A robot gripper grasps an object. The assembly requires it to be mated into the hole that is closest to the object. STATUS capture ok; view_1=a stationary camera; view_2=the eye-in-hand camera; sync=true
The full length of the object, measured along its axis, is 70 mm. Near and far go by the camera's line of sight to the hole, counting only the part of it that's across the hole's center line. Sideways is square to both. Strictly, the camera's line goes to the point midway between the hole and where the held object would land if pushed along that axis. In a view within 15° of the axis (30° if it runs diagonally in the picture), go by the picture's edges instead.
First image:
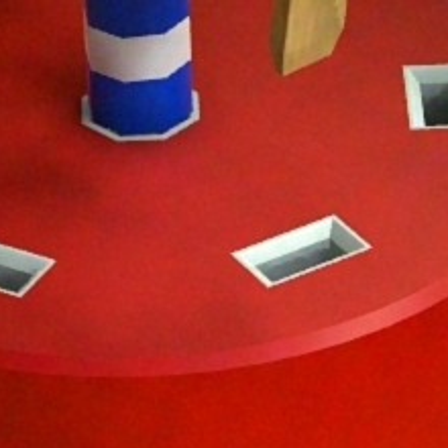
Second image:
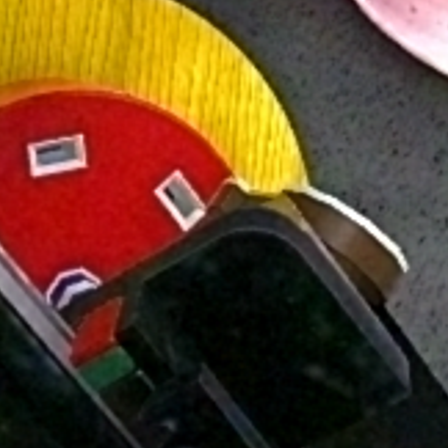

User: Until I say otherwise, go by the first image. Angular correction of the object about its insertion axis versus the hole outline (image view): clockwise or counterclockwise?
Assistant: clockwise

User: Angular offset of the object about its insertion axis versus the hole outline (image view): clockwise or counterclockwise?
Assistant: counterclockwise

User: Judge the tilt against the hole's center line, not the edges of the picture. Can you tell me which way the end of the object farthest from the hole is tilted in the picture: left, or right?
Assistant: Right

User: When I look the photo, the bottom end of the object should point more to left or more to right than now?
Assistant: right

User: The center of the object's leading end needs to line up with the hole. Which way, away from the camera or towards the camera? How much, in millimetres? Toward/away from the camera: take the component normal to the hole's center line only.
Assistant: Towards, 0.4 mm

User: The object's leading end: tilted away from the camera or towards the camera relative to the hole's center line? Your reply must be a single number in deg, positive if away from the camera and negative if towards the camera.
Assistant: 2.8
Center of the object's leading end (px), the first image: (302, 63)
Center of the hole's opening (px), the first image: (301, 250)
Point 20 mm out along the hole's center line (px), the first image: (298, 102)
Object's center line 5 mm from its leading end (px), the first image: (307, 26)
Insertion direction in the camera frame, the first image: [0.04, 0.80, 0.60]
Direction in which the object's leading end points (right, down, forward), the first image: [-0.07, 0.76, 0.64]
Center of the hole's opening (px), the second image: (181, 201)
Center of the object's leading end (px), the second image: (215, 219)
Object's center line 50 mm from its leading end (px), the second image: (318, 241)
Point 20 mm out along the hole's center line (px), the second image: (209, 216)
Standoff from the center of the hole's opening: 24.8 mm
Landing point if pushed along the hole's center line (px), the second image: (179, 199)
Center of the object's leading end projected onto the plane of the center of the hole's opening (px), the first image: (306, 248)
